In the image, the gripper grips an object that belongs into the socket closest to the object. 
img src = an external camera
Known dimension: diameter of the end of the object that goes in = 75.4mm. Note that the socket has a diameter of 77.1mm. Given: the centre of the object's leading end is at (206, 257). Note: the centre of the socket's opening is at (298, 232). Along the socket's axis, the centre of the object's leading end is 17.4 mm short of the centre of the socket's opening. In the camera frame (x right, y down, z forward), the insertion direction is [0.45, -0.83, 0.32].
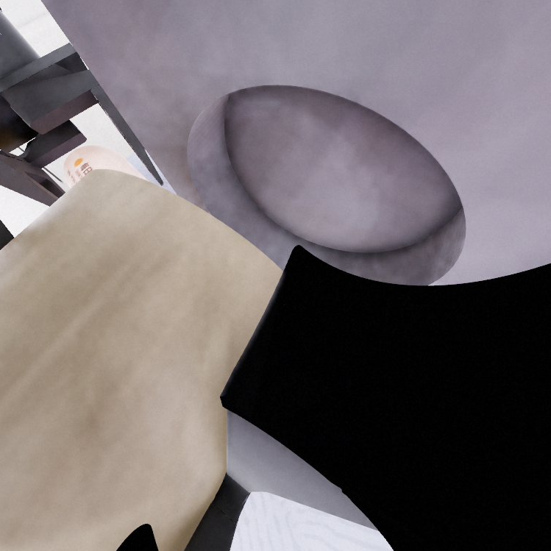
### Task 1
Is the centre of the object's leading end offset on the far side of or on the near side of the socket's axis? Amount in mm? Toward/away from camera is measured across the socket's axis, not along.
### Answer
Far side, 18.7 mm
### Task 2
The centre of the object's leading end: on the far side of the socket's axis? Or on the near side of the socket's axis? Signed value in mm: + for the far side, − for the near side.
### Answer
18.7
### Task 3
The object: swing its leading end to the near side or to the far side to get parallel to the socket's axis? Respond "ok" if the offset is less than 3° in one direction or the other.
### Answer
ok
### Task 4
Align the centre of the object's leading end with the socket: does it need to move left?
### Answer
No
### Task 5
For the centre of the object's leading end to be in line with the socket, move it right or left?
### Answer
Right
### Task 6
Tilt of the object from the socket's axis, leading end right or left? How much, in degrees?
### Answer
0°
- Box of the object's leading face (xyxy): [94, 164, 303, 309]
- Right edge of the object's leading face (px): (293, 309)
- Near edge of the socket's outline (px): (409, 131)
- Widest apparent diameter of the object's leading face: 248 px
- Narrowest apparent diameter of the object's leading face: 60 px
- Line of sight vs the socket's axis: 59°
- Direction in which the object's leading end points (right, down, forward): [0.46, -0.83, 0.32]
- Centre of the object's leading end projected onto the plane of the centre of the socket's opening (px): (231, 220)
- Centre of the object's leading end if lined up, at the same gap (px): (274, 280)
